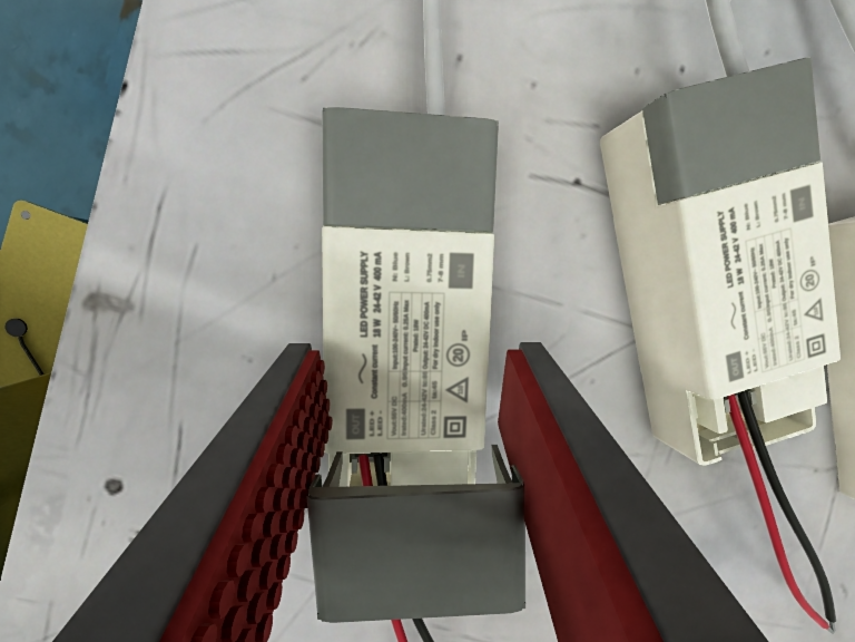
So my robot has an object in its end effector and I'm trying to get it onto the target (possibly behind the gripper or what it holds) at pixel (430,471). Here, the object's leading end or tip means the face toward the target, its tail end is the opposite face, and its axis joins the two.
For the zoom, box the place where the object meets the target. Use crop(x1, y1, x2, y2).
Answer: crop(310, 360, 560, 610)
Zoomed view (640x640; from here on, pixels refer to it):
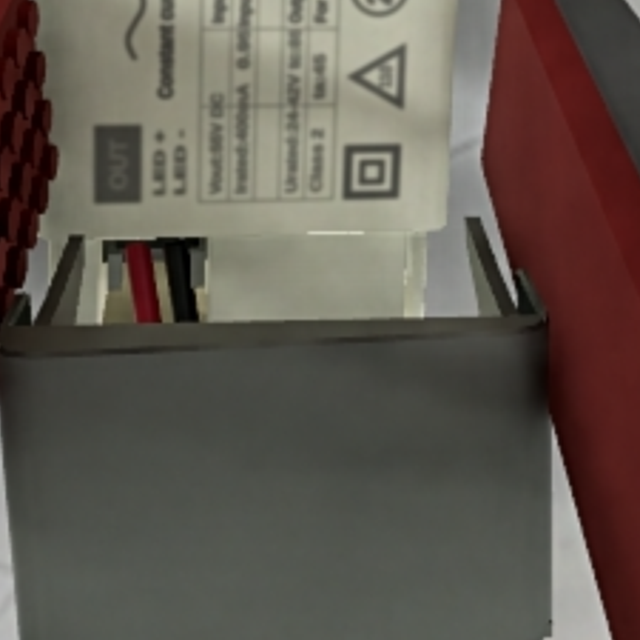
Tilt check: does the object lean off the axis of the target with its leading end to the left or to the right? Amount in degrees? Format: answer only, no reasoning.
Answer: 5° right
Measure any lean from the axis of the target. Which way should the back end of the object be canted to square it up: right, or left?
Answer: It should be canted right.
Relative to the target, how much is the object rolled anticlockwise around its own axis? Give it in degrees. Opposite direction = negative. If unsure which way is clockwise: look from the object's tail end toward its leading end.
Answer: 3
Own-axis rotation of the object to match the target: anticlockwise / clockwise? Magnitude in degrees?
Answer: 3° clockwise
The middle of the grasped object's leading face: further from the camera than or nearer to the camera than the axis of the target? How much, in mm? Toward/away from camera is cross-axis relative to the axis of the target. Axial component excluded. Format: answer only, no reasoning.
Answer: 1.2 mm nearer
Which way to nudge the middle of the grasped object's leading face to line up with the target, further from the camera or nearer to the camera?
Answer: further
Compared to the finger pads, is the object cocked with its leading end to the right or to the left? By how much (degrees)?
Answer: 0°
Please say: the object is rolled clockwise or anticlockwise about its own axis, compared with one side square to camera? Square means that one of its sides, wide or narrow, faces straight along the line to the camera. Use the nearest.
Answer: anticlockwise
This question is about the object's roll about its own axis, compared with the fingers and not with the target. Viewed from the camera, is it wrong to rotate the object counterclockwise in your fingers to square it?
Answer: Yes
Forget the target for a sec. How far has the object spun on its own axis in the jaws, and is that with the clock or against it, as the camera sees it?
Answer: 2 degrees against the clock
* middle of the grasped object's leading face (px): (280, 342)
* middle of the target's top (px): (309, 285)
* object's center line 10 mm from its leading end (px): (279, 420)
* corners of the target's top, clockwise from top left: (208, 228), (409, 220), (405, 341), (207, 351)
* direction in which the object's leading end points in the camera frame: [-0.02, -0.13, 0.99]
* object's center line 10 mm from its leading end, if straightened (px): (291, 419)
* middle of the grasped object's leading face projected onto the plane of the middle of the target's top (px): (271, 282)
